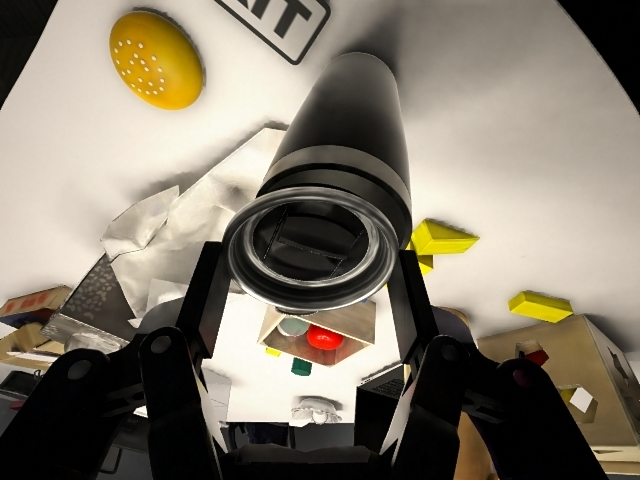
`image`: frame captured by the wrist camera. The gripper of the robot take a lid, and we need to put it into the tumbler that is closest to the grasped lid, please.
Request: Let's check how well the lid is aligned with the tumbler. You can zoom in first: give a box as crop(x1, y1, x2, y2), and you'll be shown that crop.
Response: crop(140, 50, 450, 360)
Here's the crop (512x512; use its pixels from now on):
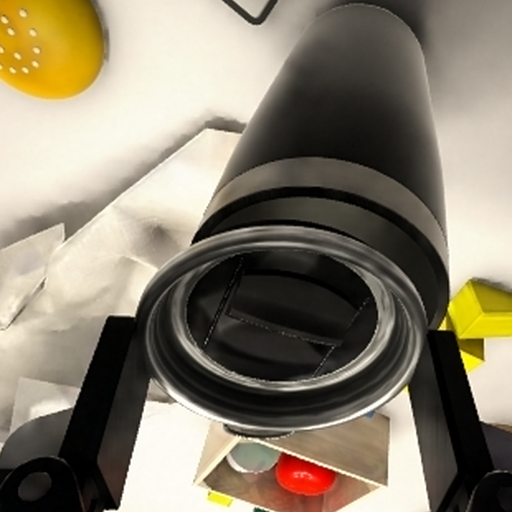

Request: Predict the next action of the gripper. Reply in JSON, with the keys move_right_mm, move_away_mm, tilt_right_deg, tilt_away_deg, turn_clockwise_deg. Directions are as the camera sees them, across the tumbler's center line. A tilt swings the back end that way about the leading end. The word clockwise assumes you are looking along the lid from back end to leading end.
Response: {"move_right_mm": 7.0, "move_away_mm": -0.5, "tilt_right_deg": -9, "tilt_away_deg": 5, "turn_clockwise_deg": 0}
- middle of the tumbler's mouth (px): (313, 297)
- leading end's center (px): (282, 319)
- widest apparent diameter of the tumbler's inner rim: 243 px
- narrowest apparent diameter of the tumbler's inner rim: 168 px
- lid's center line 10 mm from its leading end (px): (281, 348)
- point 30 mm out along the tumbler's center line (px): (296, 390)
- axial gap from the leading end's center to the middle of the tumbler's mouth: 9.3 mm
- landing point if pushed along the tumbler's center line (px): (288, 293)
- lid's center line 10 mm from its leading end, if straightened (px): (275, 349)
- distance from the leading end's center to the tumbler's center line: 7.0 mm
